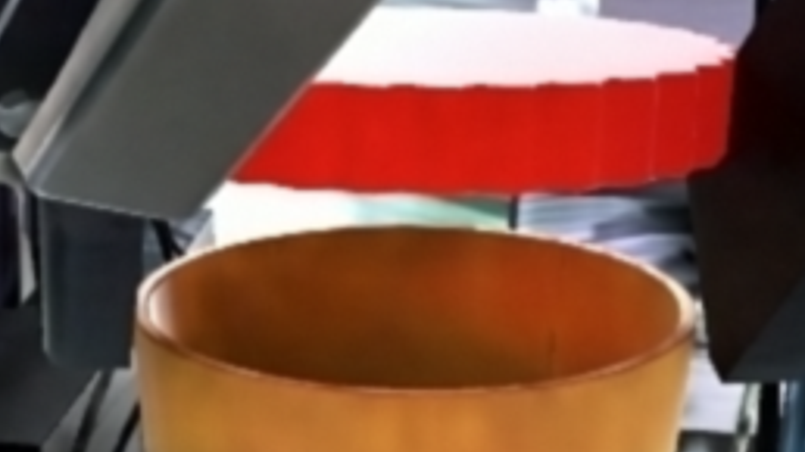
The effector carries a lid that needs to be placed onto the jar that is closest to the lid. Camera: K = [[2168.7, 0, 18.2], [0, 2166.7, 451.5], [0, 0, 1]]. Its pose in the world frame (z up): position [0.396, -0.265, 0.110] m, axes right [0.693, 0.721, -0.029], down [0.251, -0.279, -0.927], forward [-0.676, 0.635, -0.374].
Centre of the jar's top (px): (407, 296)
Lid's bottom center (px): (405, 137)
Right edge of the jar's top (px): (699, 304)
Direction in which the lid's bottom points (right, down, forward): [0.01, 0.95, 0.31]
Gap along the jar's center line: 12.2 mm
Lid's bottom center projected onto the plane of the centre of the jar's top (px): (399, 283)

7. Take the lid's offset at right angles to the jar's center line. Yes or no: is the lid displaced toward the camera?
No

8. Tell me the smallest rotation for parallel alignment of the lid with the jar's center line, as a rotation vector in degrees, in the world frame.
[4, 2, 0]

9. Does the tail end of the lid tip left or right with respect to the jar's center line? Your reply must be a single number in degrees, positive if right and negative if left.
0.6

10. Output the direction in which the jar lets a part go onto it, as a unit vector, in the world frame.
[0.00, 0.00, -1.00]

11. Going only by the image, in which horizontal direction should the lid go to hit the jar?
Rightward

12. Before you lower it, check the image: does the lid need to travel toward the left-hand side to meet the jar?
No

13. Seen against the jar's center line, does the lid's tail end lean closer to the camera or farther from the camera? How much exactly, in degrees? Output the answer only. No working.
4.3° farther
